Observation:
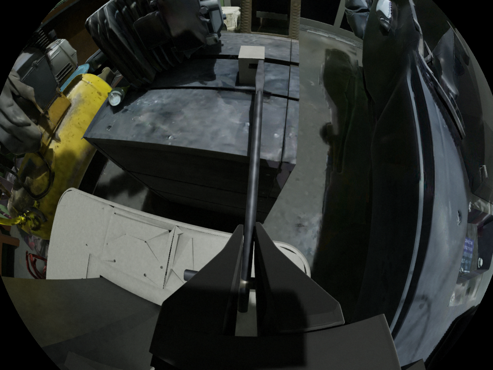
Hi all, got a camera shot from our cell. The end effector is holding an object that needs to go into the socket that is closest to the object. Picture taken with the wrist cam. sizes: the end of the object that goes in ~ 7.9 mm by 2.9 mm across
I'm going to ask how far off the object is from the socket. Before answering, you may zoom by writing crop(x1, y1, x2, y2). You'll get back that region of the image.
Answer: crop(200, 0, 300, 100)
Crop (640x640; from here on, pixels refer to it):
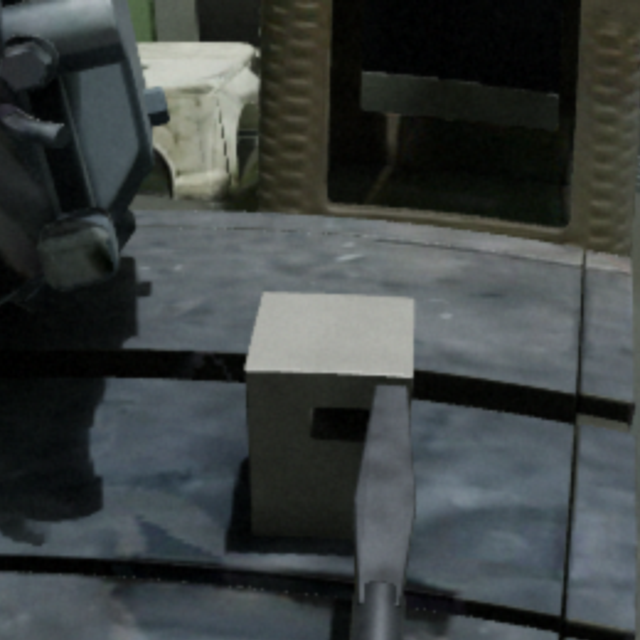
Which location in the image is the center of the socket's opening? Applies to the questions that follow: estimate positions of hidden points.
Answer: (344, 424)
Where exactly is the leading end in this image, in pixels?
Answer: (391, 387)
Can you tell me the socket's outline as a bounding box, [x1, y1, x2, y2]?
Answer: [309, 406, 380, 442]
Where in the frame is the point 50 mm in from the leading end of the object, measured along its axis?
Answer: (379, 606)
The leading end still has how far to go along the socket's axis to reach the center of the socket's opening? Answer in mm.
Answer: 11.8 mm
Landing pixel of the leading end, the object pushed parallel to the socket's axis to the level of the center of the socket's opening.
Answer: (392, 353)
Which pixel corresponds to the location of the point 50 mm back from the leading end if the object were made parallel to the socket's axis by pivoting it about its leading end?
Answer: (383, 573)
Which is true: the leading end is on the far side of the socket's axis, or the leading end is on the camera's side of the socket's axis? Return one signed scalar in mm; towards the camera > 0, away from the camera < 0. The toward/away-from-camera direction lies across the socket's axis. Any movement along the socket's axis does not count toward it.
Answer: 15.7
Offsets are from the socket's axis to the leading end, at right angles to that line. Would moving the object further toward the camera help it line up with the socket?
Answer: No
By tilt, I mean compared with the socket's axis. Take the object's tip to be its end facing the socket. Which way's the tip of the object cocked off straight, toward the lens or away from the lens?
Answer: Toward
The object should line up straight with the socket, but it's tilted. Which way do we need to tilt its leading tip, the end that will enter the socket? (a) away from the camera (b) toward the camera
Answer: a
